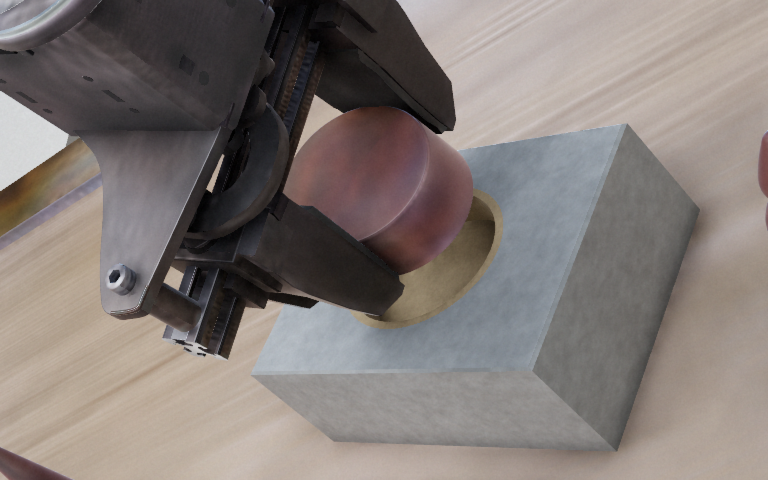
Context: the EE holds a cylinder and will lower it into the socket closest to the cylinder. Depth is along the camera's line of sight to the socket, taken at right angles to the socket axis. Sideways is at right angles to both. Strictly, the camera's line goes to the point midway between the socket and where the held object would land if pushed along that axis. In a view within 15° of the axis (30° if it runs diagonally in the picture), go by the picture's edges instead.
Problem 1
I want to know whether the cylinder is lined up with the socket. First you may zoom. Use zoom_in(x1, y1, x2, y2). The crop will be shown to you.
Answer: zoom_in(260, 0, 610, 350)
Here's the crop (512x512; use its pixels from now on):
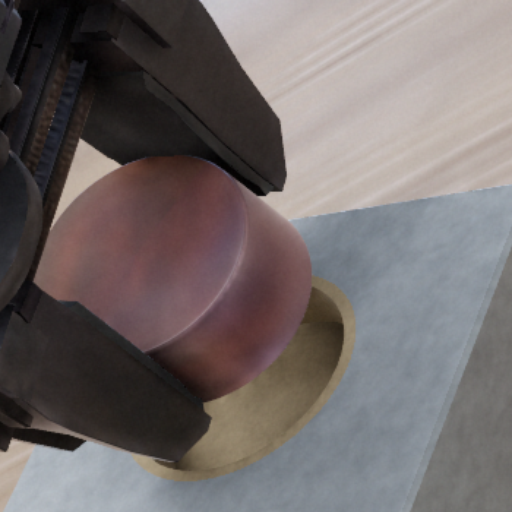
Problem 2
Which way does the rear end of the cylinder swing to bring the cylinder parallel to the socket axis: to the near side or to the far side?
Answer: far side
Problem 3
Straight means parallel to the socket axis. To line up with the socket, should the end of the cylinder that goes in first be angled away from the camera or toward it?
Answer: toward
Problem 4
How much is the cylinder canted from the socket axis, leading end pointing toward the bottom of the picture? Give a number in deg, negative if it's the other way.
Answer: -6
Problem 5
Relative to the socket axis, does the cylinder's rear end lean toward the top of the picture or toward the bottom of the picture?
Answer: down
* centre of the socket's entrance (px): (235, 375)
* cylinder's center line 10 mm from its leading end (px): (165, 276)
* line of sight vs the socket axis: 56°
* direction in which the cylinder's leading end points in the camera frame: [0.59, 0.40, 0.70]
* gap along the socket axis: 13.1 mm
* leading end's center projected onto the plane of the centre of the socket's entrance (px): (254, 353)
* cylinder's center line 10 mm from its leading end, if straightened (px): (163, 265)
